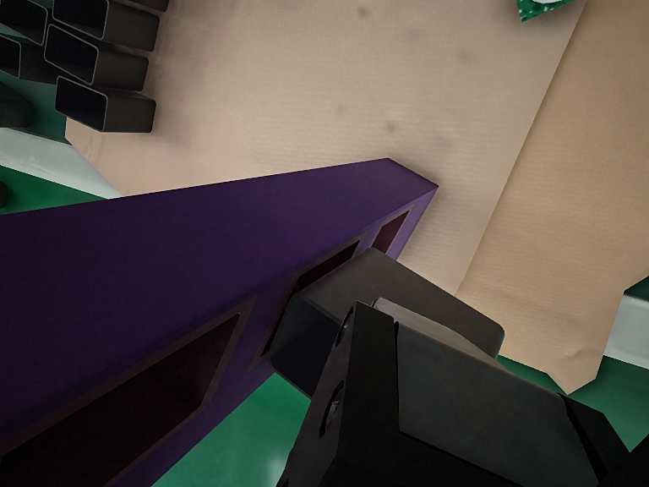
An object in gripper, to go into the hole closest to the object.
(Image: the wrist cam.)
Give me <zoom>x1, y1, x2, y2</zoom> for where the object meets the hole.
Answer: <zoom>180, 170, 410, 400</zoom>
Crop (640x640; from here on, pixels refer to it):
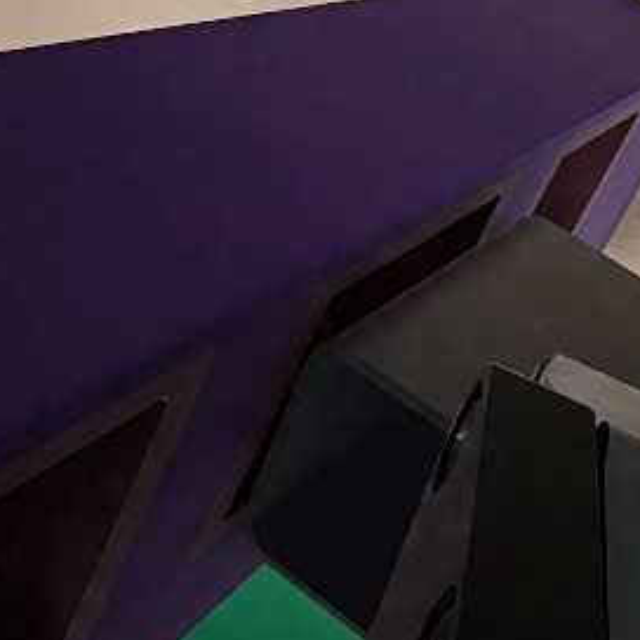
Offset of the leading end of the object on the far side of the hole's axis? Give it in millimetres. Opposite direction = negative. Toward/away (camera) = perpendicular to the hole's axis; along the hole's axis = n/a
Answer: -5.0
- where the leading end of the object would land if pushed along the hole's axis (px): [368, 338]
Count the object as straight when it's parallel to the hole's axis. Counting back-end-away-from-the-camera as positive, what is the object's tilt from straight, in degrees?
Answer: -4 degrees
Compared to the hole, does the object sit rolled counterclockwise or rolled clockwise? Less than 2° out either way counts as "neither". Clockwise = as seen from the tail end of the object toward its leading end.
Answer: counterclockwise
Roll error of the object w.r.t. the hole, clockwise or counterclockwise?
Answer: counterclockwise
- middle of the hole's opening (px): [378, 340]
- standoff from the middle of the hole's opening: 3.4 mm
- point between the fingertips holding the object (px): [547, 527]
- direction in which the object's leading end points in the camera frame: [-0.80, -0.51, 0.31]
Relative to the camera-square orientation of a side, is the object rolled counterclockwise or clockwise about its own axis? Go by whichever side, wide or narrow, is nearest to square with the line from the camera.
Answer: counterclockwise
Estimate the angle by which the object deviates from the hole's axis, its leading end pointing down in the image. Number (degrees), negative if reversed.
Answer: -1
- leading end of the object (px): [392, 354]
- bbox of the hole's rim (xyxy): [221, 192, 503, 523]
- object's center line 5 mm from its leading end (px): [426, 377]
